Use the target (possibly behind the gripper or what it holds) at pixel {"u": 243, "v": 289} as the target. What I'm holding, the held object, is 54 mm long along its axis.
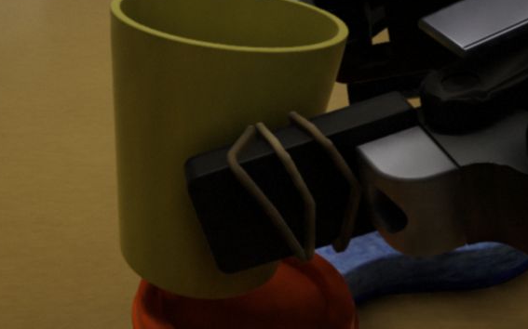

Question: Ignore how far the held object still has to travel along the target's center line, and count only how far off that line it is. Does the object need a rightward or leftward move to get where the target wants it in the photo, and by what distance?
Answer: Rightward, 10.0 mm

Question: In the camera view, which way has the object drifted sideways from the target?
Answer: To the left

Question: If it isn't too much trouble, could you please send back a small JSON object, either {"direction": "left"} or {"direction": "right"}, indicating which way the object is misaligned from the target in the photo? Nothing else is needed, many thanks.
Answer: {"direction": "left"}

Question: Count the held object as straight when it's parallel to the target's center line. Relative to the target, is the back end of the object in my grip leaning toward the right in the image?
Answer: Yes

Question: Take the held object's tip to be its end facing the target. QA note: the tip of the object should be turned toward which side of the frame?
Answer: Right
